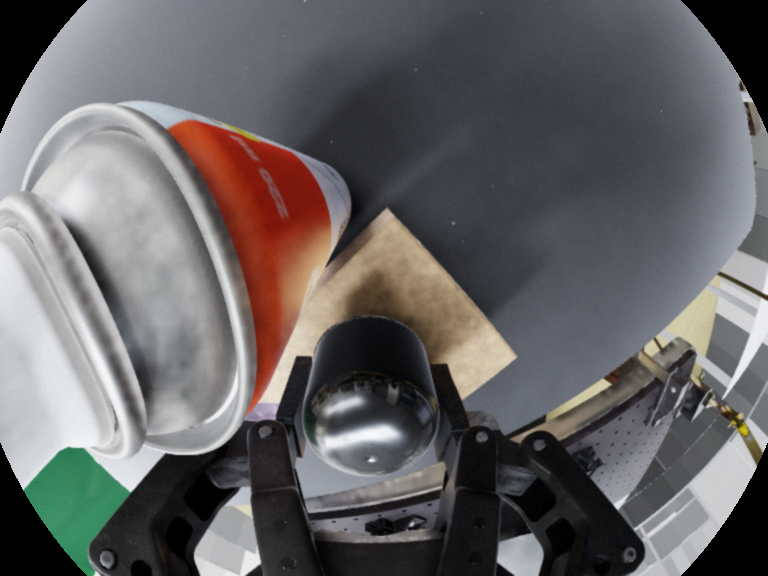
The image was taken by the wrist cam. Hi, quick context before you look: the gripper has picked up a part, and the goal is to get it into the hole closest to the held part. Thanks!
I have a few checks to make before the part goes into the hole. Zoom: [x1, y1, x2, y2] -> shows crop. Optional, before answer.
[220, 290, 460, 530]
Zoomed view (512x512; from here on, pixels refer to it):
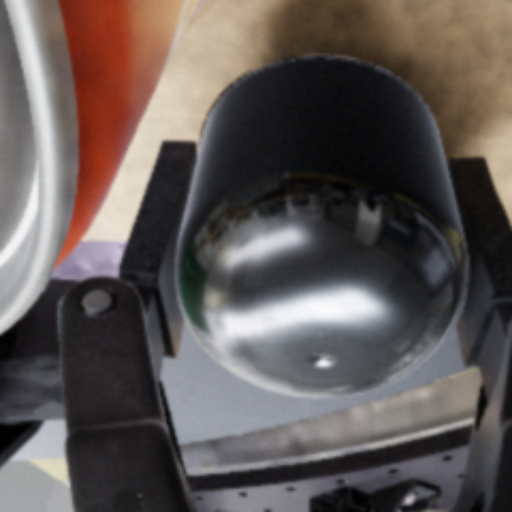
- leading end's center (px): (321, 160)
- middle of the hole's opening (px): (317, 160)
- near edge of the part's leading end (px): (320, 54)
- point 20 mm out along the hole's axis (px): (318, 217)
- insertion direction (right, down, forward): [-0.05, -0.36, 0.93]
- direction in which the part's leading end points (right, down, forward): [-0.04, -0.38, 0.92]
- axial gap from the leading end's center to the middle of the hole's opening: 0.53 cm
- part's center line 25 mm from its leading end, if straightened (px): (322, 238)
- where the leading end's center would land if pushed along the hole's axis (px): (321, 146)
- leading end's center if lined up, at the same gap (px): (317, 174)
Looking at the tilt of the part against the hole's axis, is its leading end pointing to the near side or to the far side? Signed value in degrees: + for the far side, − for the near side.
-1
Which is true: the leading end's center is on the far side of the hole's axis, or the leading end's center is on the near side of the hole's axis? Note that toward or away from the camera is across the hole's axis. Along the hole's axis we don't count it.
near side
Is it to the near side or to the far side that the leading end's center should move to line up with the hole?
far side
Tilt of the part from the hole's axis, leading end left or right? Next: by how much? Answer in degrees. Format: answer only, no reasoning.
1° right
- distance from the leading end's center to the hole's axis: 0.40 cm
